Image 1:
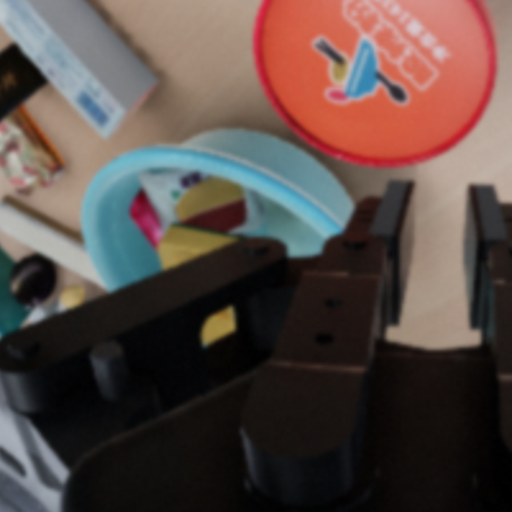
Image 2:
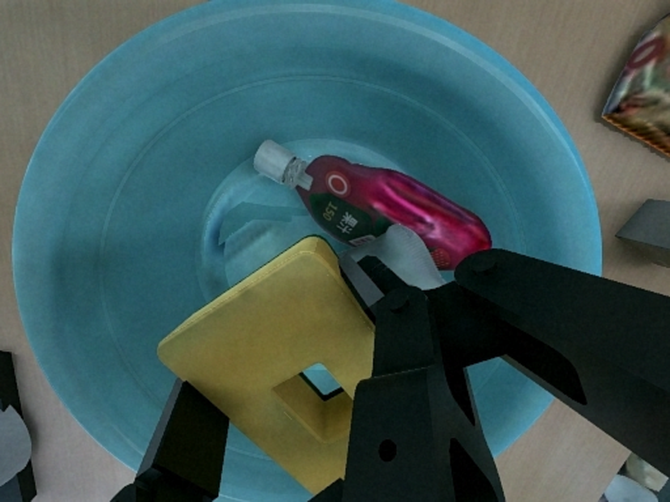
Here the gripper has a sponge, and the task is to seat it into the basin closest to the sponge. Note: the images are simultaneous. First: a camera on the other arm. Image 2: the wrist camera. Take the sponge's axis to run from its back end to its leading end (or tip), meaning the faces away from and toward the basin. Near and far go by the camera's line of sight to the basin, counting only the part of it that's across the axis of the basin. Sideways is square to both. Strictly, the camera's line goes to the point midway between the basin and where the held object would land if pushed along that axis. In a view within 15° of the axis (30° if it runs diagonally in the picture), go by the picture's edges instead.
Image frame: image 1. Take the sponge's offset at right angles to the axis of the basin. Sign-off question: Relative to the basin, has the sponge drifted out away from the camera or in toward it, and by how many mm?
In toward the camera, 11 mm
